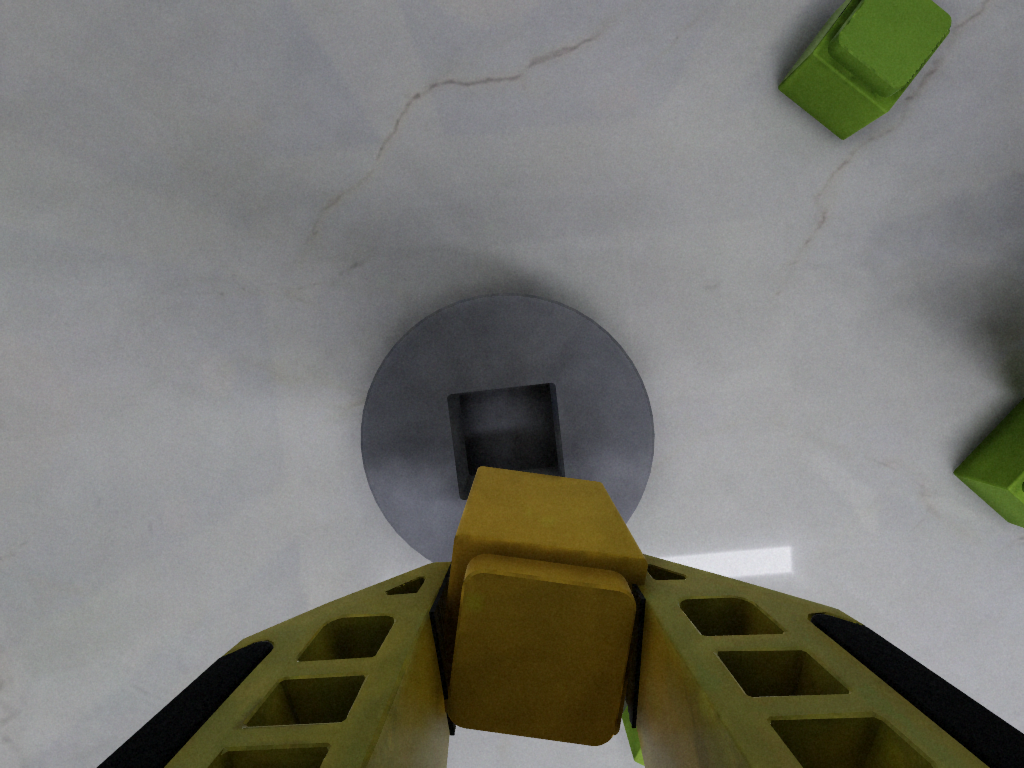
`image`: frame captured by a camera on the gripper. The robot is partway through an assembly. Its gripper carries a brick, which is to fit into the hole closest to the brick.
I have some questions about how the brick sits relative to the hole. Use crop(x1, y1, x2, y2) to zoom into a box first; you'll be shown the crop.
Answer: crop(280, 278, 770, 768)
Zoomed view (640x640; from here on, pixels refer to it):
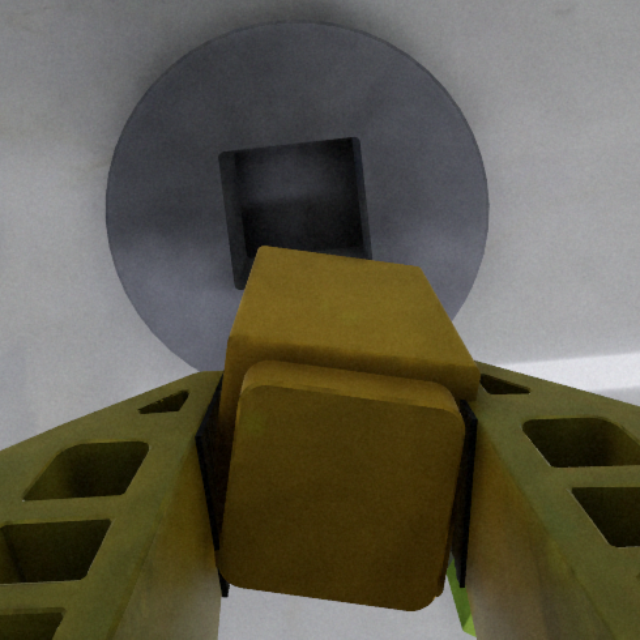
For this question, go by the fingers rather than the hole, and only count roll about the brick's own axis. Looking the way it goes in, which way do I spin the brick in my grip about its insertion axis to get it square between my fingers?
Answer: Counterclockwise
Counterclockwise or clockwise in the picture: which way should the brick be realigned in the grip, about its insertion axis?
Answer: counterclockwise
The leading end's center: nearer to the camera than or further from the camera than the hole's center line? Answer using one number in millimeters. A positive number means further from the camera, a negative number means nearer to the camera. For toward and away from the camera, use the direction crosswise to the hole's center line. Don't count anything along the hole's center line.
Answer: +18.3
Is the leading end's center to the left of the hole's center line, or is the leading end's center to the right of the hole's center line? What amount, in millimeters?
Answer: Right, 6.6 mm
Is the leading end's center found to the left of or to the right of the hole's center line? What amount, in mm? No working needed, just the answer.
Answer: Right, 6.6 mm
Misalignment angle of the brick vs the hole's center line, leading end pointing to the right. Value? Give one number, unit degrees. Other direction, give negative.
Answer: +0.6
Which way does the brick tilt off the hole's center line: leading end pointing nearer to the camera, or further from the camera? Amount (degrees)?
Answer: Nearer, 1.2 degrees
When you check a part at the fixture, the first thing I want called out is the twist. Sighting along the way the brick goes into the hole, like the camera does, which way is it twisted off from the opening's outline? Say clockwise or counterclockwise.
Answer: clockwise
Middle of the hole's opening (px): x=296, y=214
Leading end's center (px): x=329, y=334
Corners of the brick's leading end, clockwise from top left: x=258, y=244, x=423, y=266, x=398, y=421, x=238, y=400
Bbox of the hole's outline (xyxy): [217, 136, 374, 290]
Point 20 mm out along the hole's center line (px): x=294, y=235
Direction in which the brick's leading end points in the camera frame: [0.02, -0.10, 0.99]
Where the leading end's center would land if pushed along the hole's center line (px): x=325, y=289
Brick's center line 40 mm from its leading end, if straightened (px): x=341, y=472
